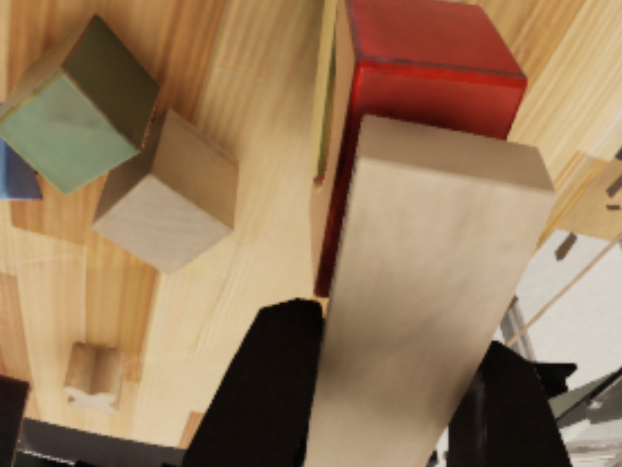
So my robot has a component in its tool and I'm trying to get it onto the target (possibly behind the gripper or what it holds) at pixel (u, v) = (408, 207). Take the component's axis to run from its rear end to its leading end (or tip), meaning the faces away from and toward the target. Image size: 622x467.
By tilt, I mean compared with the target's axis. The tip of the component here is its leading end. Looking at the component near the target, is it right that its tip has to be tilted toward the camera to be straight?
Yes

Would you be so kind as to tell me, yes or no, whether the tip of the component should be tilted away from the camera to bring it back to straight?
No

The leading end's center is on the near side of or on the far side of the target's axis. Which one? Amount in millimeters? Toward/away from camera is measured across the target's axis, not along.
far side, 20.6 mm

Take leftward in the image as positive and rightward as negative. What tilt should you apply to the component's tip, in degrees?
8°

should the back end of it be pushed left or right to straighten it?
right

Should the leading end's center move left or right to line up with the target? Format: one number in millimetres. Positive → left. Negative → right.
-6.4

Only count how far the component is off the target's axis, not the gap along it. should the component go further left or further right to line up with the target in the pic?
further right
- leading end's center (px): [396, 322]
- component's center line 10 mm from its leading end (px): [395, 359]
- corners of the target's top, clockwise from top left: [356, 59], [534, 80], [439, 302], [312, 300]
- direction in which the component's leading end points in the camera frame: [0.09, -0.51, 0.85]
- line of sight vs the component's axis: 47°
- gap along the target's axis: 11.5 mm
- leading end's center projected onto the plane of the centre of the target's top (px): [389, 278]
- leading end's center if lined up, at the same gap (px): [418, 253]
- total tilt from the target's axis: 14°
